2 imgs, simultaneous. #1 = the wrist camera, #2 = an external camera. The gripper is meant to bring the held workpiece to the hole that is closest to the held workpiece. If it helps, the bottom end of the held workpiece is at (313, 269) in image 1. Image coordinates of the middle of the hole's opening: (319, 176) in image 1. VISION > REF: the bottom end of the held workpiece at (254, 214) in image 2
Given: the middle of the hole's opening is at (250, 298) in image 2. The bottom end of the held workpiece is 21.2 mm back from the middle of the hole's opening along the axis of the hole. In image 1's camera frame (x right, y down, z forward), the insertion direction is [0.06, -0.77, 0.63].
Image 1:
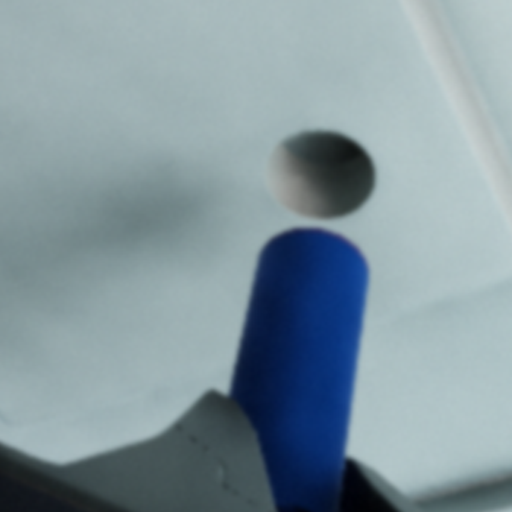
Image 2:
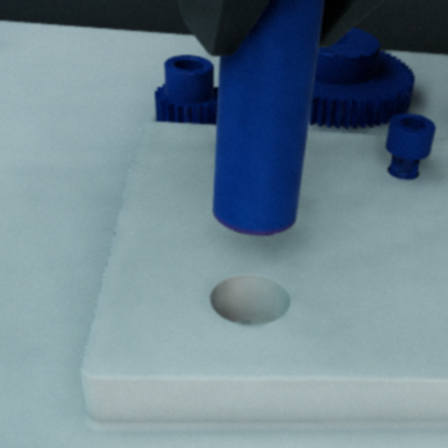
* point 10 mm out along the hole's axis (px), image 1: (315, 219)
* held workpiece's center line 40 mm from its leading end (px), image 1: (275, 484)
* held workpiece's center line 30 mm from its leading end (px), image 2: (268, 59)
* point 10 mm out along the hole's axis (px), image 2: (252, 260)
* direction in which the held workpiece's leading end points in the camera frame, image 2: [-0.14, 0.79, 0.60]
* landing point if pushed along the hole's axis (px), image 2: (250, 299)
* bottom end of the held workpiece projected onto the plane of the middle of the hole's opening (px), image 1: (322, 175)
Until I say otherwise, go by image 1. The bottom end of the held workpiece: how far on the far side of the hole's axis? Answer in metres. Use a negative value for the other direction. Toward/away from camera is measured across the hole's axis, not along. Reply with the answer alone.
-0.0002
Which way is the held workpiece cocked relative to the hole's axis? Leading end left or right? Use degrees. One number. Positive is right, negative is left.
+3.2
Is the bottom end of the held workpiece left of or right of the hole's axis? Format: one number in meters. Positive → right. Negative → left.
+0.0003
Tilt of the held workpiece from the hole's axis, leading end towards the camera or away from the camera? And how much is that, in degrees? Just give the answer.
away, 0.6°
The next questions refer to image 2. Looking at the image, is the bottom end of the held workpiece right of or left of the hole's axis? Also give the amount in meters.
right, 0.0001 m
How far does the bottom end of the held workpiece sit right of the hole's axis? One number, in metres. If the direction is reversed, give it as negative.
+0.0001
